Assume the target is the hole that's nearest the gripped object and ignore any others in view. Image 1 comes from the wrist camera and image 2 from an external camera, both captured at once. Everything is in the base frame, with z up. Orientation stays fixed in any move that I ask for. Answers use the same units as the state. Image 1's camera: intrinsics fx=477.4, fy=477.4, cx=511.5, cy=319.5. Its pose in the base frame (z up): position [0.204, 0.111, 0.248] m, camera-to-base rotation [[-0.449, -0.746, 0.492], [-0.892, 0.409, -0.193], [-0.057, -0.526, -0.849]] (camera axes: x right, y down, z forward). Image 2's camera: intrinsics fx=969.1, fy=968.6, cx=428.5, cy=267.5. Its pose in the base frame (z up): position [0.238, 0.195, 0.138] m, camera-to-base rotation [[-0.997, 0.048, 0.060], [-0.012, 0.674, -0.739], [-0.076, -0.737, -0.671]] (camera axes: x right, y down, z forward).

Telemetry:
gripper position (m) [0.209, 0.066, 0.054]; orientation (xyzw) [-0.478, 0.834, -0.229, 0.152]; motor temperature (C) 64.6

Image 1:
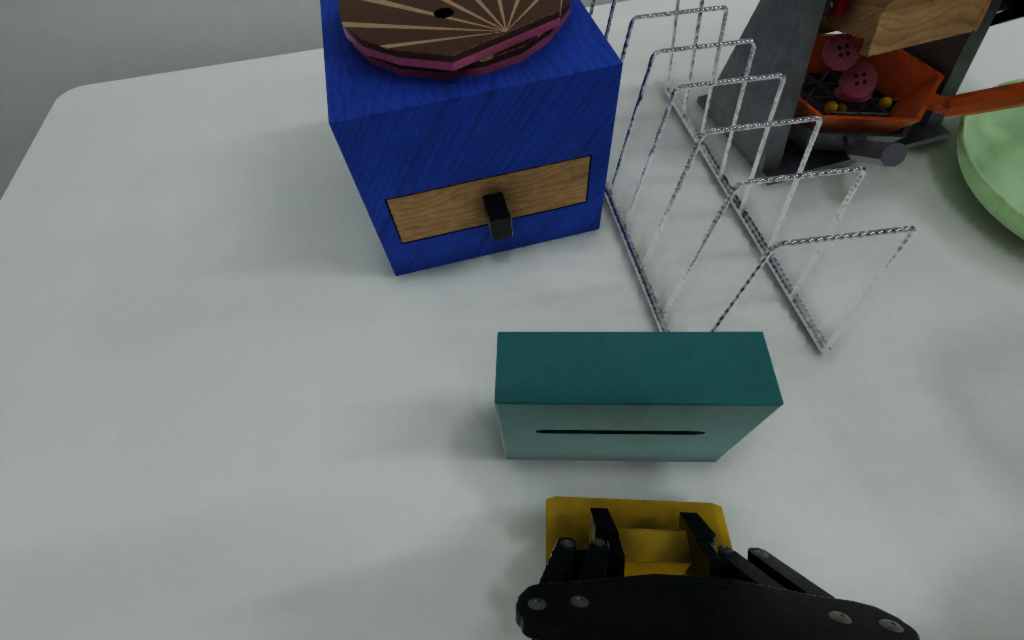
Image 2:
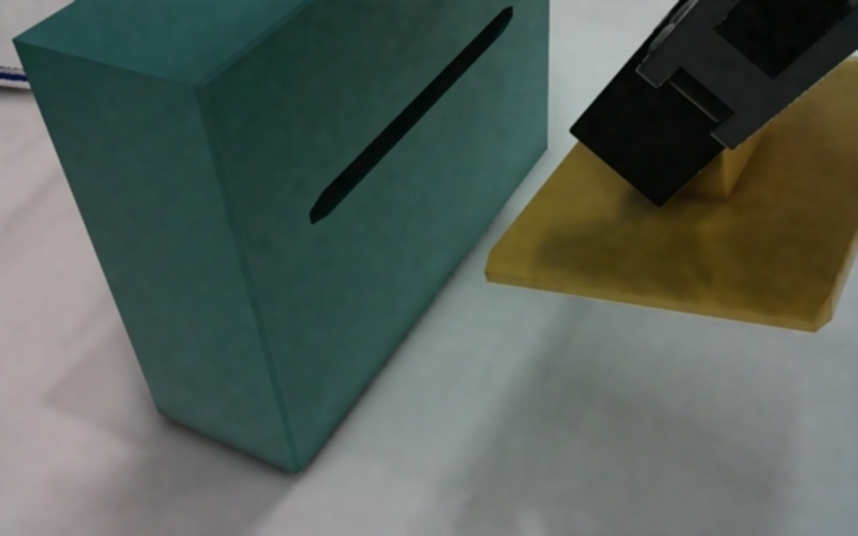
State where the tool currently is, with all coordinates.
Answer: [0.209, 0.066, 0.054]
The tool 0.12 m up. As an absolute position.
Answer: [0.209, 0.066, 0.174]
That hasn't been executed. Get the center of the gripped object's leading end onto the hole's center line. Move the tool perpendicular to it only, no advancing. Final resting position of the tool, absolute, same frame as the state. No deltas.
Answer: [0.211, 0.069, 0.060]
